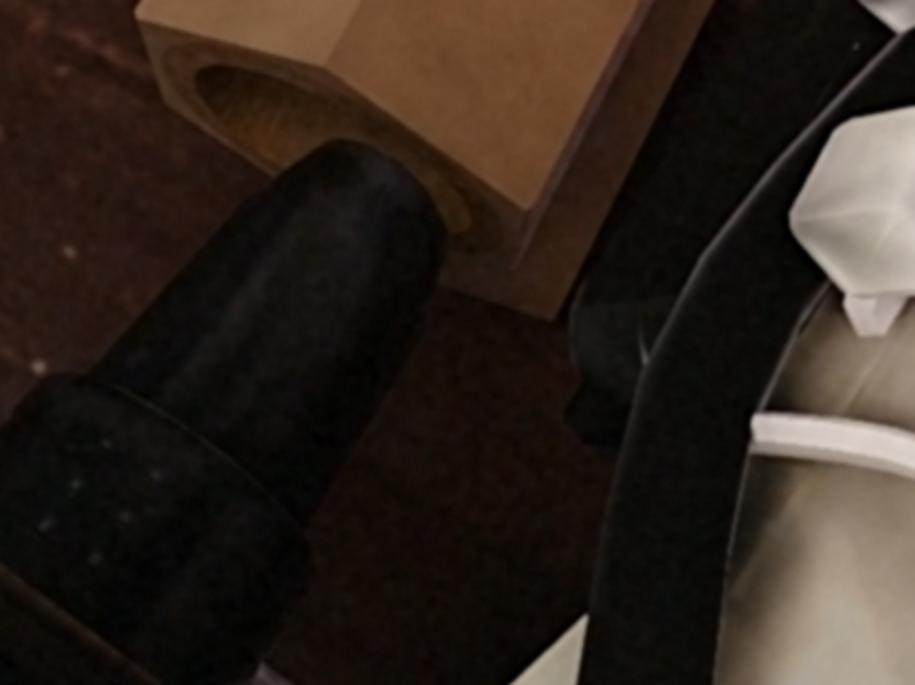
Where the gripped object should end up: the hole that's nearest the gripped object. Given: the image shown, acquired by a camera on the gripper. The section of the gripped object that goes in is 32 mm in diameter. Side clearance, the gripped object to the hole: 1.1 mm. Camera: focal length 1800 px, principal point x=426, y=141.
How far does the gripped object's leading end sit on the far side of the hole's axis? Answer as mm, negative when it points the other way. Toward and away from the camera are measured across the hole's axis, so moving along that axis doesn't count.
-14.8
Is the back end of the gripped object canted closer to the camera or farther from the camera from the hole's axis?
Closer
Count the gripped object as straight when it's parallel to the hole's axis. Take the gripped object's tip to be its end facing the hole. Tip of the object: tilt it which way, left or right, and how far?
7° to the left
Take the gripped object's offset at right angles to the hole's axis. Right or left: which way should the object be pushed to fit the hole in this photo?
It should be pushed to the left.
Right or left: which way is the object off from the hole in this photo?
It's off to the right.
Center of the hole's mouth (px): x=331, y=152
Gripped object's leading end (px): x=389, y=190
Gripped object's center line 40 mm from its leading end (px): x=153, y=514
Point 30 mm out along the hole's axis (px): x=196, y=393
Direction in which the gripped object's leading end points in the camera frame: [0.53, -0.74, 0.42]
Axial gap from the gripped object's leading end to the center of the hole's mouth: 4.5 mm
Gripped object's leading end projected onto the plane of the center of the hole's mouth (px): x=410, y=152
